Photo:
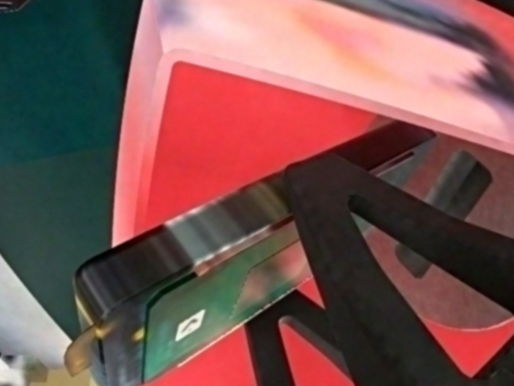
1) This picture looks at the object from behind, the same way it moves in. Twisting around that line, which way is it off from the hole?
Clockwise.
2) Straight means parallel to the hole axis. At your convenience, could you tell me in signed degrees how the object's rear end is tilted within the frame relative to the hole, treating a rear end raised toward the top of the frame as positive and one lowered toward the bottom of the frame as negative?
-7.3°
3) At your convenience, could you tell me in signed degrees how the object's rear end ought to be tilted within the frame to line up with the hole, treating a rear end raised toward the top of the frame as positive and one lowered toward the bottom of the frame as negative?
+7.3°
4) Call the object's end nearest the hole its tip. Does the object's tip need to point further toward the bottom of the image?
Yes
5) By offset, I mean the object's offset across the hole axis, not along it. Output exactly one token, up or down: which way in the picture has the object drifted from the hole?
up
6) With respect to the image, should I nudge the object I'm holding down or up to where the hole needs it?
down
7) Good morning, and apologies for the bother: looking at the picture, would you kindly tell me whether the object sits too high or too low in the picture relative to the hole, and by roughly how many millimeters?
Too high, by 20 mm
